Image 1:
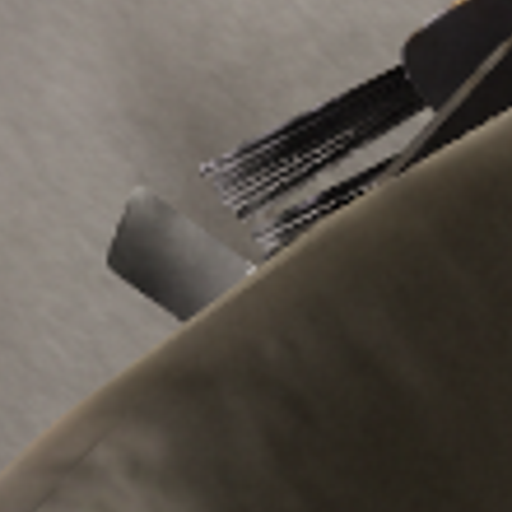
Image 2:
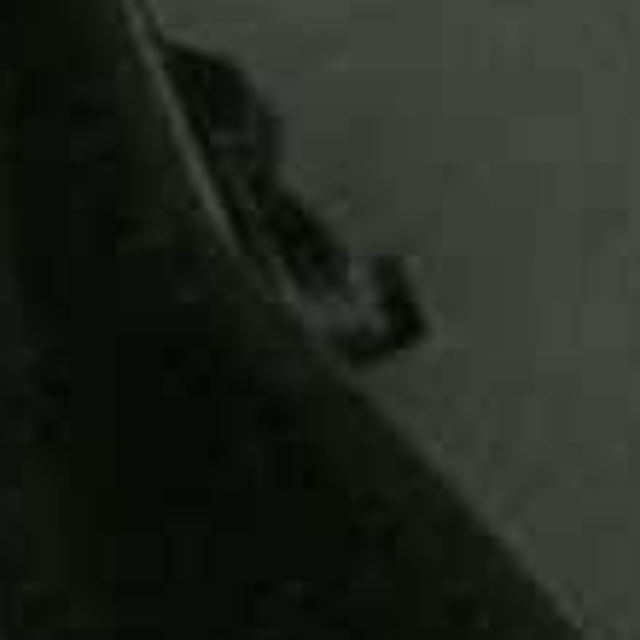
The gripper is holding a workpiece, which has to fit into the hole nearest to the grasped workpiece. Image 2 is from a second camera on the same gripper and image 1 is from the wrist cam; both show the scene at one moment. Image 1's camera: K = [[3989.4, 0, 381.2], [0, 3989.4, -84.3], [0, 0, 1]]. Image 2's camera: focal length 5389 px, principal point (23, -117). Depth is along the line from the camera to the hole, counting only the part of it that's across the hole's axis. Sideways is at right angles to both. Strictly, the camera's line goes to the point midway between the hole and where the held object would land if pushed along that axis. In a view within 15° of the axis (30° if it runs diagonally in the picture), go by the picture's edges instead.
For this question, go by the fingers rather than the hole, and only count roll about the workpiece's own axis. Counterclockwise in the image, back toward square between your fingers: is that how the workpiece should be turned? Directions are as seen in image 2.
Yes

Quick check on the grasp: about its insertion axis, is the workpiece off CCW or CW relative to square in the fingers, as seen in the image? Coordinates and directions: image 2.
CW

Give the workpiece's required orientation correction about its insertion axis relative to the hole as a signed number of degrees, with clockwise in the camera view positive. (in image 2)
-24°

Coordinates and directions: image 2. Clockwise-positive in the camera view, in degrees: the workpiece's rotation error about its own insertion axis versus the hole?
24°
